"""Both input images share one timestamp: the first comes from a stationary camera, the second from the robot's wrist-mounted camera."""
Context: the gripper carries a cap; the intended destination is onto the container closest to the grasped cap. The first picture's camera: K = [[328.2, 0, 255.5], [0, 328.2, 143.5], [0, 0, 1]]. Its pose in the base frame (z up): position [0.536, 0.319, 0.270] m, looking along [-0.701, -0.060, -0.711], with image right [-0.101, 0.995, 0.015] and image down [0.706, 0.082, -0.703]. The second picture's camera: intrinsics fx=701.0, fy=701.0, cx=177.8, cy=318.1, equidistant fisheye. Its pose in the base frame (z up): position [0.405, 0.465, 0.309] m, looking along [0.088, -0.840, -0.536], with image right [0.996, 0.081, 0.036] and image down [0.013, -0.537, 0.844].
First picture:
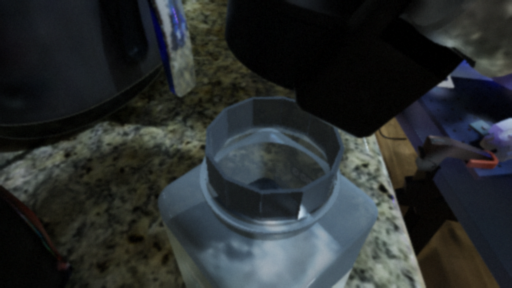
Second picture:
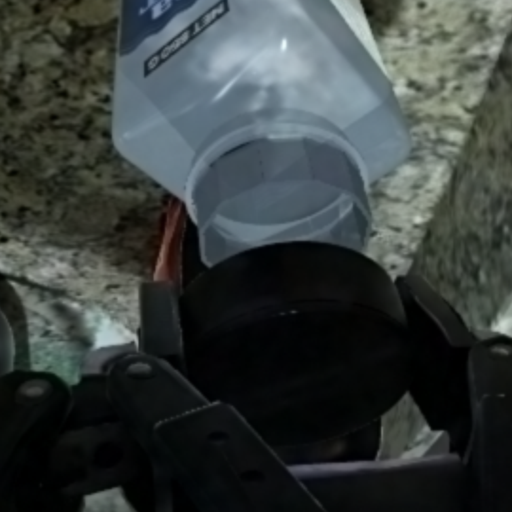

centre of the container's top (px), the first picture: (273, 138)
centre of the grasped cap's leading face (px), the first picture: (319, 42)
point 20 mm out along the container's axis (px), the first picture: (276, 92)
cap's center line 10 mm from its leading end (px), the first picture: (328, 9)
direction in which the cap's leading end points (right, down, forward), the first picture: [-0.12, 0.69, 0.71]
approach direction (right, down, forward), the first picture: [-0.01, 0.70, 0.71]
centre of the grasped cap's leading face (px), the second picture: (286, 322)
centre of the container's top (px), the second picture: (286, 240)
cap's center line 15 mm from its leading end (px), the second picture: (295, 375)
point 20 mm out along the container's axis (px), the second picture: (295, 300)
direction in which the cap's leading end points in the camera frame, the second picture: [-0.04, -0.78, 0.62]
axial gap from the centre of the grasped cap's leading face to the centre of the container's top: 34.1 mm
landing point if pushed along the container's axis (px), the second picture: (270, 212)
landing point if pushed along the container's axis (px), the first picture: (305, 128)
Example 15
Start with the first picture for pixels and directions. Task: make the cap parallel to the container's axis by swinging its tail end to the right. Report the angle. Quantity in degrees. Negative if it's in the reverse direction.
-6.1
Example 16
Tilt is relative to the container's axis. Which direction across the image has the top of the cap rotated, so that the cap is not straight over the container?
Right
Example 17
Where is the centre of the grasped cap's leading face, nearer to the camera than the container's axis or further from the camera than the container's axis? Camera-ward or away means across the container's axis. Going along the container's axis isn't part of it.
further
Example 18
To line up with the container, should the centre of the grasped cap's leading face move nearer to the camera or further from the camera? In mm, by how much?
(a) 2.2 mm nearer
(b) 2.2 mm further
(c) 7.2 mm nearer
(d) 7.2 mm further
c
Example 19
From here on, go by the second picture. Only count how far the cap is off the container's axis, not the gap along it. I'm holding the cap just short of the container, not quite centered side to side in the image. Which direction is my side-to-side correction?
Rightward.
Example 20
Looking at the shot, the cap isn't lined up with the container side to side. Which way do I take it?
Right
